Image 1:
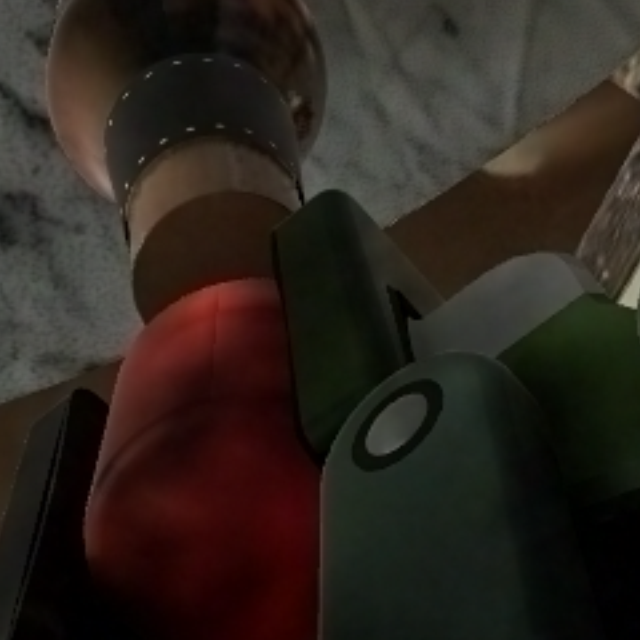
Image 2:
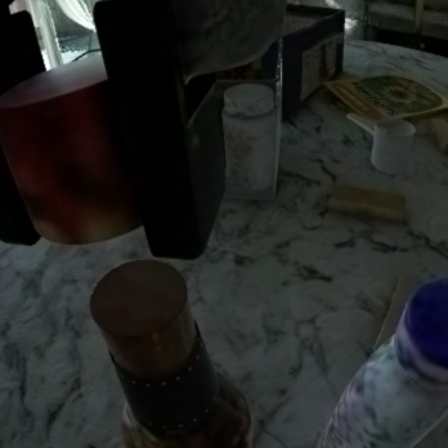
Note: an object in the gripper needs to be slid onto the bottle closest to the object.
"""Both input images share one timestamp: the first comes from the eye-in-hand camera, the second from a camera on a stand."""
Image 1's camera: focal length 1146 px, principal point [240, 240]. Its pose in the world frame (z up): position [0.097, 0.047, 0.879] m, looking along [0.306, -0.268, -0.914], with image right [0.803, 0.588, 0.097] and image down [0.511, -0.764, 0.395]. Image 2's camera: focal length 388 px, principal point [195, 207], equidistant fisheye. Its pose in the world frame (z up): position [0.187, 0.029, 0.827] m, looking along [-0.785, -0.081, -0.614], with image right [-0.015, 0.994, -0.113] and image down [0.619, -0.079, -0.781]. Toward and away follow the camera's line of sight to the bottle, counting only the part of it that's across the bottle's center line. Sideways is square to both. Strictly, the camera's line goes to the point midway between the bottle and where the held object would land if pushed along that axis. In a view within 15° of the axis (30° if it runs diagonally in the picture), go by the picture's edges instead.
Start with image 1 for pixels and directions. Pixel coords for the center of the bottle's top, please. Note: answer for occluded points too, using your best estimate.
[227, 281]
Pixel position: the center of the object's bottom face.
[258, 407]
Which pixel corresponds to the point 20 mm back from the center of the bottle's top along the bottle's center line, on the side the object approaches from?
[246, 372]
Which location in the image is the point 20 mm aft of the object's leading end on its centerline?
[266, 555]
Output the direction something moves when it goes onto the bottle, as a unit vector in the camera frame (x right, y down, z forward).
[-0.10, -0.39, 0.91]
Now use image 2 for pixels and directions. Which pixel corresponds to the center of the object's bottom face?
[105, 194]
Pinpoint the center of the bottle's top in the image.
[137, 294]
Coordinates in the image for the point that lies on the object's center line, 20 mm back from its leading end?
[68, 80]
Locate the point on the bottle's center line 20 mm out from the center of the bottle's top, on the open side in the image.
[113, 222]
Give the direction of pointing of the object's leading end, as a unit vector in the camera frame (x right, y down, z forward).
[0.17, 0.81, 0.56]
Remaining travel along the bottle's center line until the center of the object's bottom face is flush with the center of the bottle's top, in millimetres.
26.4 mm
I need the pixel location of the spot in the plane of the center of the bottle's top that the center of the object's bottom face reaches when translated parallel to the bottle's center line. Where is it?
[138, 295]
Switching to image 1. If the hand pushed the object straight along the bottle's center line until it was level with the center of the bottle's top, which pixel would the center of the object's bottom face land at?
[231, 280]
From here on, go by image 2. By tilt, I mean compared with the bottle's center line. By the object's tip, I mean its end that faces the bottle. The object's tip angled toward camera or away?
toward
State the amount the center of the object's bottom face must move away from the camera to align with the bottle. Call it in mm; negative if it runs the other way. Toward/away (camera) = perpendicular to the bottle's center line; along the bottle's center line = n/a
0.4
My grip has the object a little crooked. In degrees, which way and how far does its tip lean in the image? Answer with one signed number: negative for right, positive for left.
-2°
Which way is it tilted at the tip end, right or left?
right
